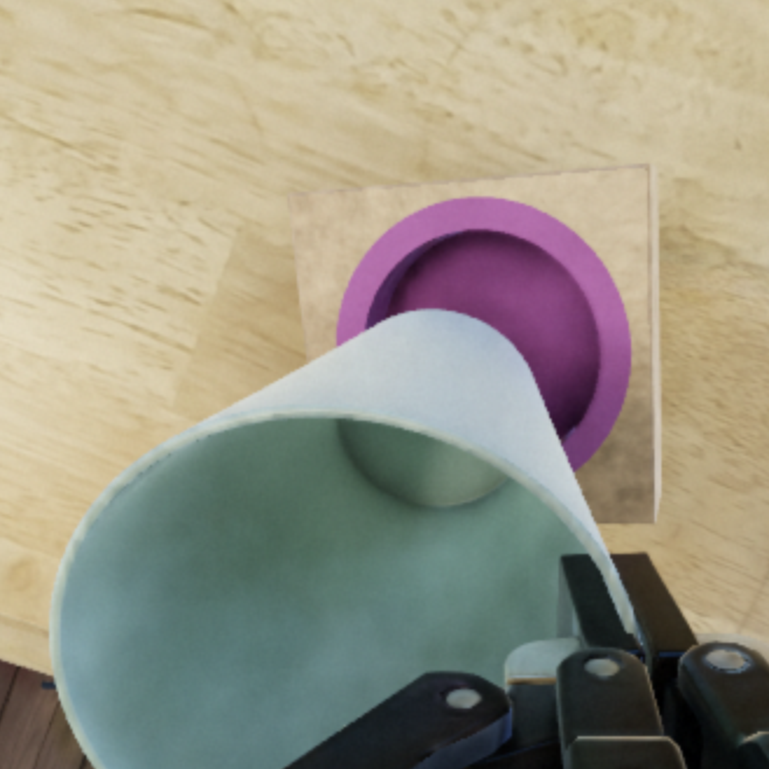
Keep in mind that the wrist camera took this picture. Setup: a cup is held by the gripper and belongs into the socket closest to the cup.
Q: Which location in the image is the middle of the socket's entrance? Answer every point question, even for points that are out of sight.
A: [478, 356]
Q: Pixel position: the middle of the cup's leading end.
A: [435, 412]
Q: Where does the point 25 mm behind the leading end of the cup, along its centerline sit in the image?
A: [424, 445]
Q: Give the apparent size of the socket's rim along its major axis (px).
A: 246
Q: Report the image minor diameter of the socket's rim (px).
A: 234
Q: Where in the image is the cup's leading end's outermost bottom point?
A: [438, 507]
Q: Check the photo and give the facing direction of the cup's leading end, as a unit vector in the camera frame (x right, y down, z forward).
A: [0.08, -0.43, 0.90]
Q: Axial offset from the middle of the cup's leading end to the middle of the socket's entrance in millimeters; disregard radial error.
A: 6.7 mm
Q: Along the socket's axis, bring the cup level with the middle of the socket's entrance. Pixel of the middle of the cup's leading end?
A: [442, 407]
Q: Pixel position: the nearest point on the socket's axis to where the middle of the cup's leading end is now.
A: [472, 360]
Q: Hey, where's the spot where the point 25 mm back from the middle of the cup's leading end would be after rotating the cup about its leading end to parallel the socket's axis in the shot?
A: [408, 432]
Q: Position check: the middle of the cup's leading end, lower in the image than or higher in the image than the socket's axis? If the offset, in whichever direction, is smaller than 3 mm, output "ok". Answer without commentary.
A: Lower
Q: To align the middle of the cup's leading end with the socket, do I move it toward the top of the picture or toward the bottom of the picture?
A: Up
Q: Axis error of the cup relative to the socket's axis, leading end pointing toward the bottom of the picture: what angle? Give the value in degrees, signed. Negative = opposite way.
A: -7
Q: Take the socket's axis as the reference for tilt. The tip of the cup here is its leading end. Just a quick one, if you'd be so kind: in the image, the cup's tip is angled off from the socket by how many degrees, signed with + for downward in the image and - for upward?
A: -7°
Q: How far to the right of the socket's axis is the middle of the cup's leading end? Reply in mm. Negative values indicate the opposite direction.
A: -10.2
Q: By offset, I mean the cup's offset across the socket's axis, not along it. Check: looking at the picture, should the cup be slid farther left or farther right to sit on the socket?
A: Farther right
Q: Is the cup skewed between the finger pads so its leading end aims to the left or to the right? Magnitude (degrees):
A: 8 degrees right
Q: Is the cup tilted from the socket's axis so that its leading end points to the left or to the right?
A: Left
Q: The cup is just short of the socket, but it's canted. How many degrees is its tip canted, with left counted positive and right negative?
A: +9°
